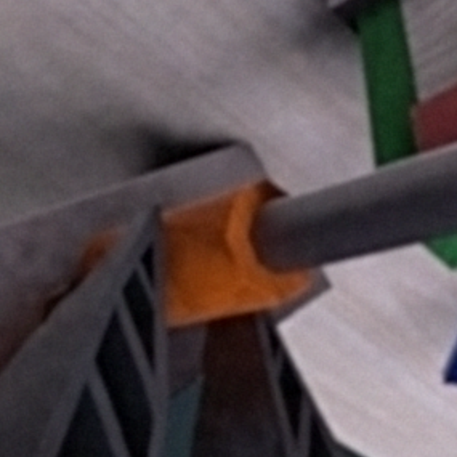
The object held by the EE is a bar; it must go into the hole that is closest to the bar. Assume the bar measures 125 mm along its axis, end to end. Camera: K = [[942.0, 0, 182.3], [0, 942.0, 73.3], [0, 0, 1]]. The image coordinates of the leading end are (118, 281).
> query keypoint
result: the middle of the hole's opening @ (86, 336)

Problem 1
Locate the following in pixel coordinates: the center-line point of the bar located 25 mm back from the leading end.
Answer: (212, 256)
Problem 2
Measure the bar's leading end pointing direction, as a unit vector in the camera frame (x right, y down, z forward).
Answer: [-0.63, 0.31, 0.71]
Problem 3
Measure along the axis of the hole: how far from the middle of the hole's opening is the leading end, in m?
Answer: 0.004 m
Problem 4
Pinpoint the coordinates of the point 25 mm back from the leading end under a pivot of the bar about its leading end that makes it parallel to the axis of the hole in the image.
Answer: (217, 219)
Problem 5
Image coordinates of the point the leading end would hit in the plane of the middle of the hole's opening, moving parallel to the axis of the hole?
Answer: (104, 290)
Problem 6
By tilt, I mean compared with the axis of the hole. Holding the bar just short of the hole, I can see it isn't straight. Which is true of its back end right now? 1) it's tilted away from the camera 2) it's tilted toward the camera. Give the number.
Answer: 2
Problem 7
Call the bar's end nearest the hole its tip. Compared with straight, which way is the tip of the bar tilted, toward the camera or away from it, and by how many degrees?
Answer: Away from the camera, 12°
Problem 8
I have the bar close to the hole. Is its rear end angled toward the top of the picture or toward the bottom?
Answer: Bottom
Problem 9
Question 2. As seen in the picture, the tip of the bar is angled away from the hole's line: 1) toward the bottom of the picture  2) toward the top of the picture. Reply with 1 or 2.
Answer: 2
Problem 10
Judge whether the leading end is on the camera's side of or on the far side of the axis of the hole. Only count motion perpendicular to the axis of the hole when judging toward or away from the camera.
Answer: far side
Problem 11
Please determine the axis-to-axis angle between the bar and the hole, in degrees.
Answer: 16
